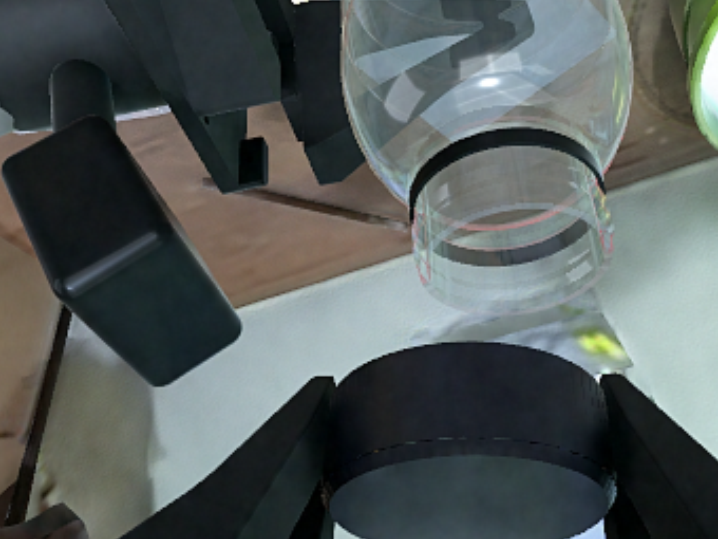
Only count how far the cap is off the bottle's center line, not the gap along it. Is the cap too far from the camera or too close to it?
Too close to the camera, by 18.4 mm.
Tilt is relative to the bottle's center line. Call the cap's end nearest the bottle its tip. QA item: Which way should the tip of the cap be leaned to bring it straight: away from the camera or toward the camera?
The tip should be leaned 2° toward the camera.
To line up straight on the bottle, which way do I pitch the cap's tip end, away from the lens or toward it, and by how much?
Toward the lens, 2°
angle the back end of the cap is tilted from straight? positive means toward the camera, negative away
+2°
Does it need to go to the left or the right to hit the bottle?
right
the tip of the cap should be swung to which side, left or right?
left
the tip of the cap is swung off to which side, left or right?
right
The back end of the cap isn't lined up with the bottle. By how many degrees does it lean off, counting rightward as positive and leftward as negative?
-4°
